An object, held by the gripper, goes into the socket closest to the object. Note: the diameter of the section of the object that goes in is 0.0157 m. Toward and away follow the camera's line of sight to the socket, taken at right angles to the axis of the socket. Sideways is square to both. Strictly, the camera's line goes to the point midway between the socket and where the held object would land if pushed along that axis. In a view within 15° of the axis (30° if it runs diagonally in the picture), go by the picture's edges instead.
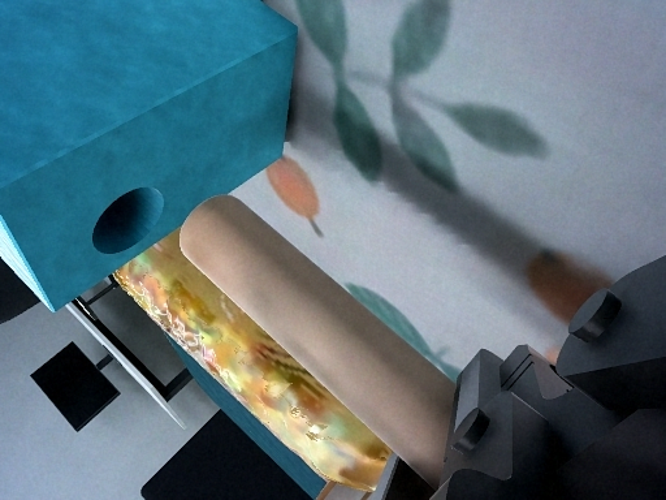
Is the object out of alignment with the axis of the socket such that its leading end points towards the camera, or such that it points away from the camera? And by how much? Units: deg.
1° away

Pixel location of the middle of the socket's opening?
(129, 221)

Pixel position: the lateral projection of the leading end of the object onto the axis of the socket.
(165, 255)

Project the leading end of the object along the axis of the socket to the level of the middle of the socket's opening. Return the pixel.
(162, 183)
